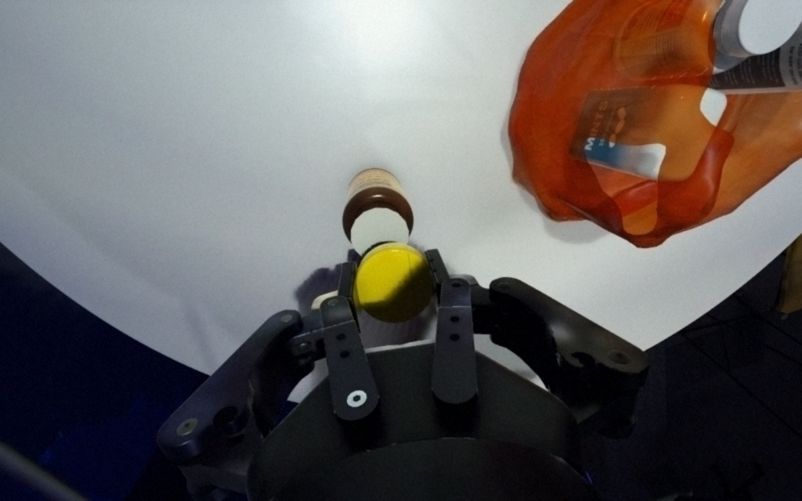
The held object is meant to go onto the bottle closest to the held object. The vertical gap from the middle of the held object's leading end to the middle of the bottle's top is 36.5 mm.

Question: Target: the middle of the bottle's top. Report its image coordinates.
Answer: (379, 236)

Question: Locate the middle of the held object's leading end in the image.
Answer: (393, 278)

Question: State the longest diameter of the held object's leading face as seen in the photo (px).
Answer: 73

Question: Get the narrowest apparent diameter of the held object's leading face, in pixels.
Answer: 70

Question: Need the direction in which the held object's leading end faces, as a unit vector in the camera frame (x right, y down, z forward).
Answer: [-0.05, -0.21, 0.98]

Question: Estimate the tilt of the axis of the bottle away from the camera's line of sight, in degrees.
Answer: 21.1

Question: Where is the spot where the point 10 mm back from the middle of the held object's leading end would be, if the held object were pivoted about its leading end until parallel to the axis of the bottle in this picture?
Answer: (395, 287)

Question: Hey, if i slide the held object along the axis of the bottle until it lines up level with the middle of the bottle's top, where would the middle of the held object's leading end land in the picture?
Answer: (389, 251)

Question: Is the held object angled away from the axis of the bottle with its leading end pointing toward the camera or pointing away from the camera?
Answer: Away

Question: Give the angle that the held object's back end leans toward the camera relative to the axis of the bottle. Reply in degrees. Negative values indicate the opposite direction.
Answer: 11.6

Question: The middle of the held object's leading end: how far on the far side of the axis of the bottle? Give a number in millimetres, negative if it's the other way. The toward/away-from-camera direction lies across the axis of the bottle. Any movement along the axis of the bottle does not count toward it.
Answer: 11.5

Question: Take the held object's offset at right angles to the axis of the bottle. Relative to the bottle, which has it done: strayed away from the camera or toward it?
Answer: away
